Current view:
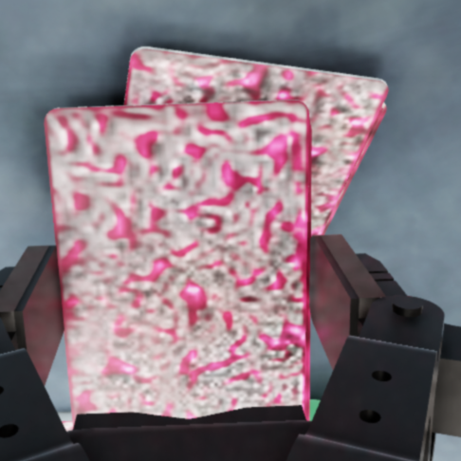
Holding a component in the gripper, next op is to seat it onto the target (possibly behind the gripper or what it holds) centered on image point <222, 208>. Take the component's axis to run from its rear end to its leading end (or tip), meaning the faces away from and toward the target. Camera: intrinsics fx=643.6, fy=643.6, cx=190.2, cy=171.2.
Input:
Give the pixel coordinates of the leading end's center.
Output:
(190, 294)
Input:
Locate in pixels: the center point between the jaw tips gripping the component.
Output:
(186, 280)
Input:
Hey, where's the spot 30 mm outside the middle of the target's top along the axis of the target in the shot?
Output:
(231, 302)
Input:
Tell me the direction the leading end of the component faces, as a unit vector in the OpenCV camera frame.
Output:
[-0.02, -0.27, 0.96]
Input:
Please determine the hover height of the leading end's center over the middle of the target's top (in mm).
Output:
22
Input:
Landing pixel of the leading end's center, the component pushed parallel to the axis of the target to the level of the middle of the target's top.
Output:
(187, 228)
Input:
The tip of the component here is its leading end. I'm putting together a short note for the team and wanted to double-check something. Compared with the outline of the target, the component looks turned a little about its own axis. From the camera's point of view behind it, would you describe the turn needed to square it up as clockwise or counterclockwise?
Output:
Clockwise
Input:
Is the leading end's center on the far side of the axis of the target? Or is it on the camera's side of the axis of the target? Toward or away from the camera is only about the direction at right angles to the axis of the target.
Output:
far side
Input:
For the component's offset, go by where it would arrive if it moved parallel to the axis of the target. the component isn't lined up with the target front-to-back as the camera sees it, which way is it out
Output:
back, away from the camera
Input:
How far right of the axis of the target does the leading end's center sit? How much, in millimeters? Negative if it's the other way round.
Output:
-10
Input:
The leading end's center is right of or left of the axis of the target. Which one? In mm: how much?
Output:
10 mm left
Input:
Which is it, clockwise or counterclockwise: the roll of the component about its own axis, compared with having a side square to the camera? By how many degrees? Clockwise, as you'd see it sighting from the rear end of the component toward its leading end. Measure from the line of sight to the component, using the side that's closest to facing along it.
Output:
1 degree counterclockwise
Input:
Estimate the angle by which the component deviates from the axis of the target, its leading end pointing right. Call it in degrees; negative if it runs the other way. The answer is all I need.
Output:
-1
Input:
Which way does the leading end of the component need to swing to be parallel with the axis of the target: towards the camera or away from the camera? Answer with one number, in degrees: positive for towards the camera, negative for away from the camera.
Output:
27
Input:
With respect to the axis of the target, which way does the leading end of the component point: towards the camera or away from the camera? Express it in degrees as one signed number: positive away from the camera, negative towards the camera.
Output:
27
